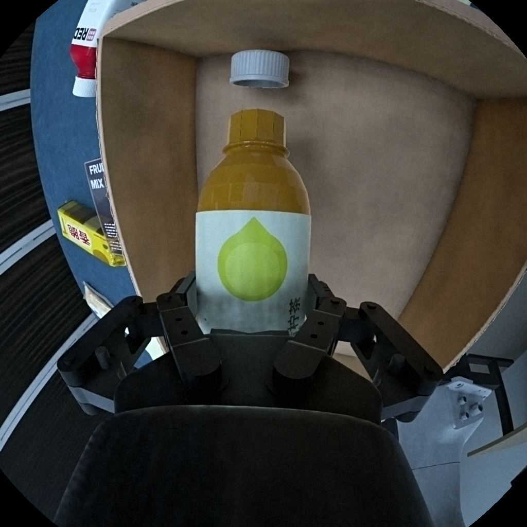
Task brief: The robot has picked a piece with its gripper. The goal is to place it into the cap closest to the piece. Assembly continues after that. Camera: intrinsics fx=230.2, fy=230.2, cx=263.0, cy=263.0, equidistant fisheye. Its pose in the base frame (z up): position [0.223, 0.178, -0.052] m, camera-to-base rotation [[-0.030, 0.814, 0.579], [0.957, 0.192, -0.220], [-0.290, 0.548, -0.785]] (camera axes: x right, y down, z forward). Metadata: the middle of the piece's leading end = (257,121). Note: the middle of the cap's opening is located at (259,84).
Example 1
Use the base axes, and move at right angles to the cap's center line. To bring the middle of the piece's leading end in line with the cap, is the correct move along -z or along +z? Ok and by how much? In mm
23 mm -z
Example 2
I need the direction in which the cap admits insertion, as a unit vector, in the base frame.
[-1.00, 0.02, 0.00]
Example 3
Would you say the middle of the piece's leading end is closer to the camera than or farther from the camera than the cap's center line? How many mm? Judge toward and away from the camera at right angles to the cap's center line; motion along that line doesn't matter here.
Can't tell exactly from this view: somewhere between 43 mm closer and 21 mm closer. I'd look again from closer, or from another side.
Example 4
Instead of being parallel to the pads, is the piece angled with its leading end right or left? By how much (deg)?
0 degrees
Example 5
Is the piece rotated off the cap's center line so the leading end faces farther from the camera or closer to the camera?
Farther
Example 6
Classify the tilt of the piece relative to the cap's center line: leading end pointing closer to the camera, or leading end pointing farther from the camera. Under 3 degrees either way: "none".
Farther
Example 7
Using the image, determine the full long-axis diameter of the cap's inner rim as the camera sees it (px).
53
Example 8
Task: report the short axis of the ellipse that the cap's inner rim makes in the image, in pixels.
7
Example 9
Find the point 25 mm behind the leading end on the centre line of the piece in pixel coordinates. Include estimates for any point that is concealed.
(255,158)
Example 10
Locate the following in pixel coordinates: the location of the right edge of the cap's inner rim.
(285,85)
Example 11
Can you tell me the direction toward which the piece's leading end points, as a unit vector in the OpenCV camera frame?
[0.03, -0.99, -0.15]
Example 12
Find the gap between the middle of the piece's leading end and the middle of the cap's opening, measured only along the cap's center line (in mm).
29
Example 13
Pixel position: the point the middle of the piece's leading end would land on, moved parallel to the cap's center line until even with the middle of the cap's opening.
(259,78)
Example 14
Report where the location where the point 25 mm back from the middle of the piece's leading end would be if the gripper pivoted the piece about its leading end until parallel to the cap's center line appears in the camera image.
(255,159)
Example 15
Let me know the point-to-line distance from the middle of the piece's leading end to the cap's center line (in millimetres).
24
